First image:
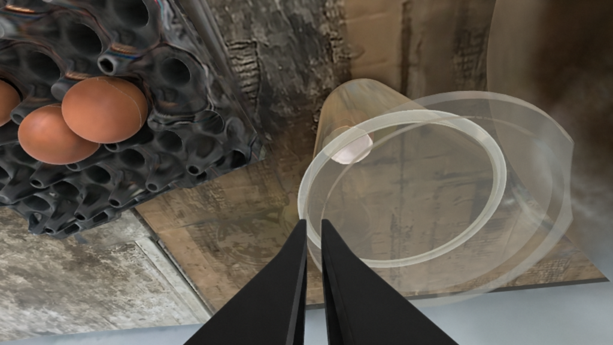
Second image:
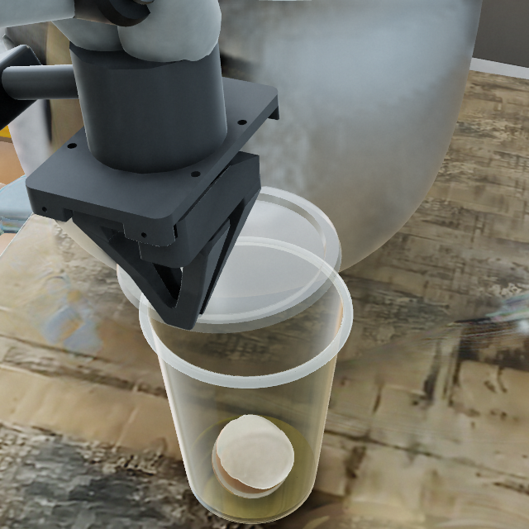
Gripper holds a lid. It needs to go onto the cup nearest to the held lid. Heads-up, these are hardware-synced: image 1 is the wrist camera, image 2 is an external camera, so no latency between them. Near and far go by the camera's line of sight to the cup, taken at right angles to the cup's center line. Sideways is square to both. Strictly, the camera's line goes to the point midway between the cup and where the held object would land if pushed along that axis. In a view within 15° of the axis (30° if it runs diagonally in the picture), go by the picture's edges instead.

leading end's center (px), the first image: [430, 221]
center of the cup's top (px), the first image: [398, 208]
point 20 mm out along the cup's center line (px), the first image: [409, 236]
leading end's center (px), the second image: [229, 256]
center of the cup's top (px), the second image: [246, 303]
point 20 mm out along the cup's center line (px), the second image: [246, 274]
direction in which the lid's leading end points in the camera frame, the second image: [0.06, 0.77, 0.64]
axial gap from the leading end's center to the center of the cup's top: 22.4 mm
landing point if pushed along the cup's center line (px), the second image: [228, 289]
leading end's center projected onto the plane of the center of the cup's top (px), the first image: [413, 189]

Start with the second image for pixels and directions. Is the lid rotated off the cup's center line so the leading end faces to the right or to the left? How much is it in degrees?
5° right

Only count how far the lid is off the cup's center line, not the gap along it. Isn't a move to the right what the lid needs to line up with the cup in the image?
Yes

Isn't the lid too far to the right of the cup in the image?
No

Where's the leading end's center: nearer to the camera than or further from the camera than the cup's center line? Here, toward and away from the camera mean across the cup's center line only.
further

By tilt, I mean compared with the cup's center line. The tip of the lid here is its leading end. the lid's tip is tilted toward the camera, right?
yes

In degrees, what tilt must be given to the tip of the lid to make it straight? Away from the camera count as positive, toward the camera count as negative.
+2°
